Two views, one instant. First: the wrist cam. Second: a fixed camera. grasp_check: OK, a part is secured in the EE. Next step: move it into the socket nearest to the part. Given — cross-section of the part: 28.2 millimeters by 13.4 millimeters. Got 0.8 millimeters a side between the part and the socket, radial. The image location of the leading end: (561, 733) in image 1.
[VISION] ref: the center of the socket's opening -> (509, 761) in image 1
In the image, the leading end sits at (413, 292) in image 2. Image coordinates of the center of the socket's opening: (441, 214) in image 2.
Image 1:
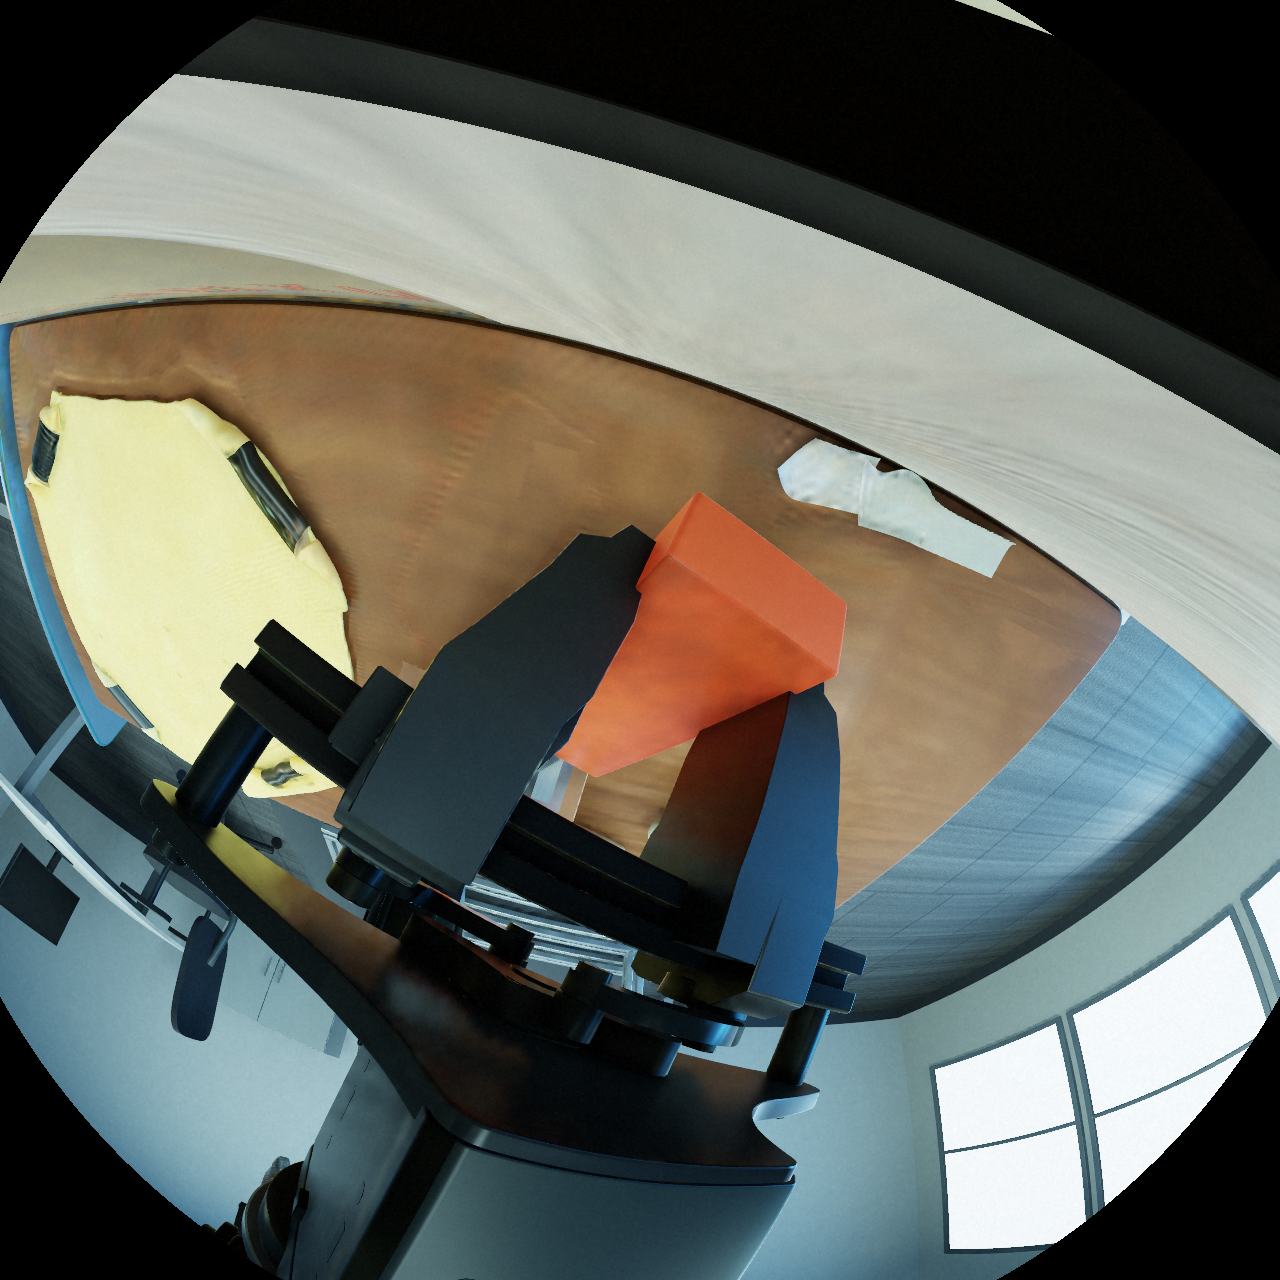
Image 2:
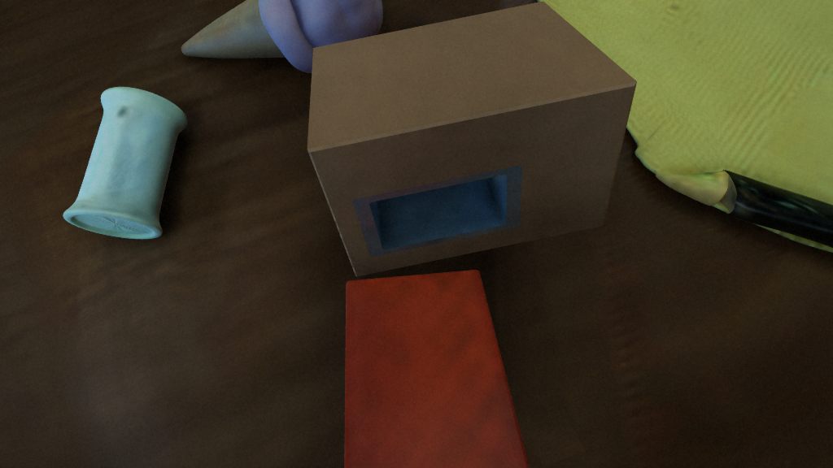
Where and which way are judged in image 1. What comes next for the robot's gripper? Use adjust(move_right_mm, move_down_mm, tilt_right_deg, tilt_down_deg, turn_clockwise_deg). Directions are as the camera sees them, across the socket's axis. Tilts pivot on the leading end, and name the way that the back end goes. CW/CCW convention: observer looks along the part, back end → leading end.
adjust(-12.2, 7.4, -4, 2, -7)

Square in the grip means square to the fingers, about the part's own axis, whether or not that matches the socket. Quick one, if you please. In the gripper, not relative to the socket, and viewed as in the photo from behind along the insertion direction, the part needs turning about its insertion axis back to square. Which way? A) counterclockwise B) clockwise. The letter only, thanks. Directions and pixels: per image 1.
B
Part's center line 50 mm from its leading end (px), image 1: (644, 674)
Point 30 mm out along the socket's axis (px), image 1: (528, 743)
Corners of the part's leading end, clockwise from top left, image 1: (527, 687), (613, 737), (596, 778), (505, 727)
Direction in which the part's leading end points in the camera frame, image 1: [-0.44, 0.38, 0.81]
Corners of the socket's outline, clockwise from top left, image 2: (368, 202), (506, 174), (506, 224), (382, 250)
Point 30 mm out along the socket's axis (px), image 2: (473, 327)
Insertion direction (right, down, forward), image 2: [-0.15, -0.69, 0.71]
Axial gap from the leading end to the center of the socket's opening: 11.8 mm
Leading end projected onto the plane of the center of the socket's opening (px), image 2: (406, 253)
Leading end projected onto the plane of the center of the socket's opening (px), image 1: (551, 740)
